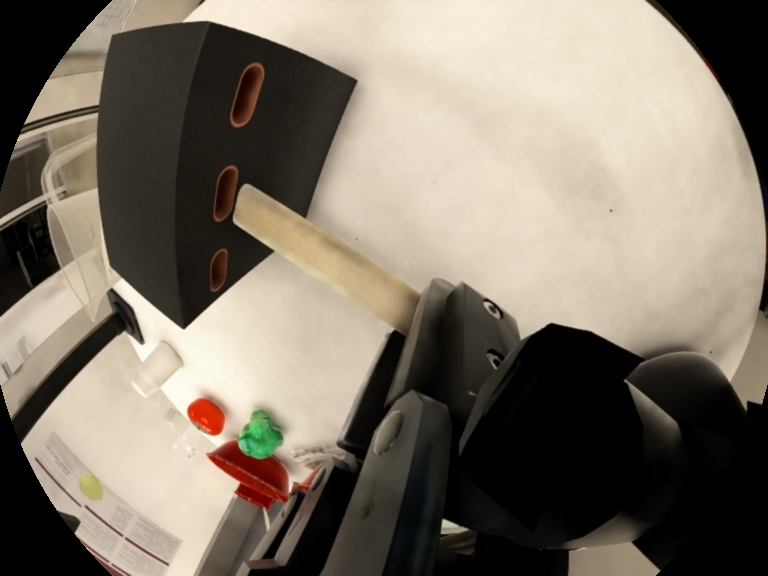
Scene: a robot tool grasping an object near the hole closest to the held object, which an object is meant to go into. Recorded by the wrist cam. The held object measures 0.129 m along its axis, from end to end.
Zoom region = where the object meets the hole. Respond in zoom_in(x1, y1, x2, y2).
zoom_in(170, 100, 430, 360)
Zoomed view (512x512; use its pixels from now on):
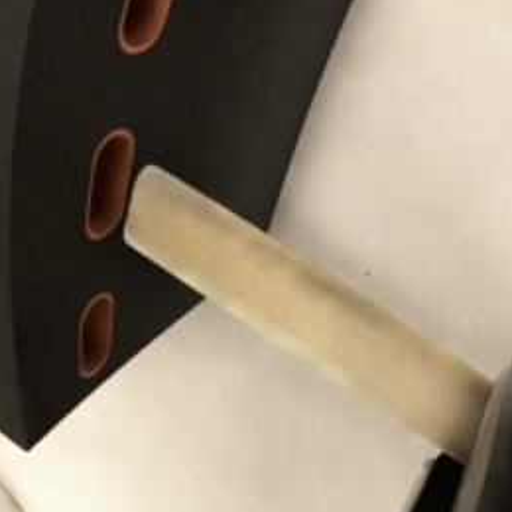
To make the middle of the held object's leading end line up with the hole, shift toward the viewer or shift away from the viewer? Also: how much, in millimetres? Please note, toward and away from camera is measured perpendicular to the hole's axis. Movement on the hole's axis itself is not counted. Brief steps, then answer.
Leading end at (136, 202), hole at (109, 185)
Gap along the axis ≈ 3.3 mm
Pushed straight in, it lands at (120, 194)
Its miss has a component of 13.8 px away from the viewer
Scale that way ≈ 3.77 px/mm
Offset = 13.8 / 3.77 = 3.7 mm
Answer: 3.7 mm toward
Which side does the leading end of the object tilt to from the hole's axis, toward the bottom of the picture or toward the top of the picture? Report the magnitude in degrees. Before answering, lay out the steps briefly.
Leading end at (136, 202)
50 mm back along its center line: (430, 394)
If it were straight, that would be at (450, 360)
The difference has a component of 40.0 px toward the bottom of the picture
At about 7.75 px/mm, that's 40.0 / 7.75 = 5.2 mm
Its rear end leans asin(5.2 / 50) = 6° that way, so its leading end points toward the top of the picture
Answer: 6° up
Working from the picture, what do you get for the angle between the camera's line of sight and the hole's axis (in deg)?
54
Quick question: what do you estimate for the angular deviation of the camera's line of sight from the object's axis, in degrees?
58
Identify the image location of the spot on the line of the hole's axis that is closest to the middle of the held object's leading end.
(126, 193)
